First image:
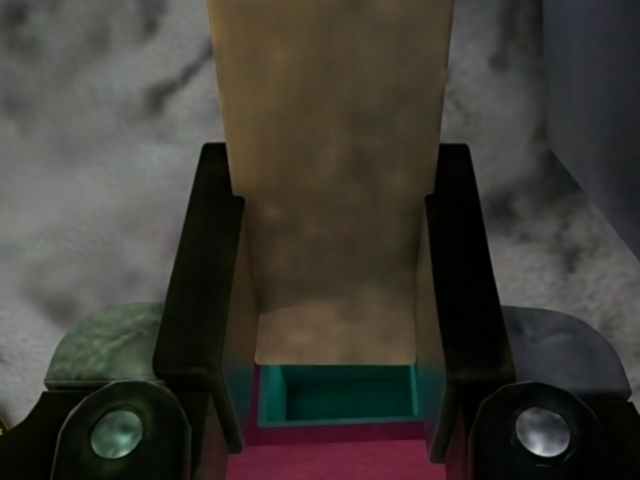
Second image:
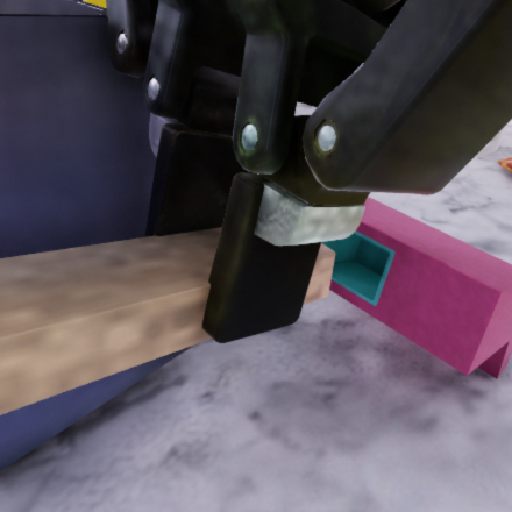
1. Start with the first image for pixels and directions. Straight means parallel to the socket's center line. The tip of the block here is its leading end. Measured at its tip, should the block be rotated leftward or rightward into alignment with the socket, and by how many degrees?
Rightward, 6°

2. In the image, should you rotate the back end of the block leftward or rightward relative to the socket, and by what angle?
Leftward, 6°

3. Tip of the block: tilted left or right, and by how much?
Left by 6°

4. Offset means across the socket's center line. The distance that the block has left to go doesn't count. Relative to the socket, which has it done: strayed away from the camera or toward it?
toward

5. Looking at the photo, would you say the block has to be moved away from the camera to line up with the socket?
Yes

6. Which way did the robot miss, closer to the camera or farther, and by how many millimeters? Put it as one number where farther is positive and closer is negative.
-2.5 mm

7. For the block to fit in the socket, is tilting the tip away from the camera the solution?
Yes

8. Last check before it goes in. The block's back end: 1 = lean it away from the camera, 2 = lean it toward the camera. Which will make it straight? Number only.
2

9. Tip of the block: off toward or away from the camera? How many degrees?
Toward, 11°
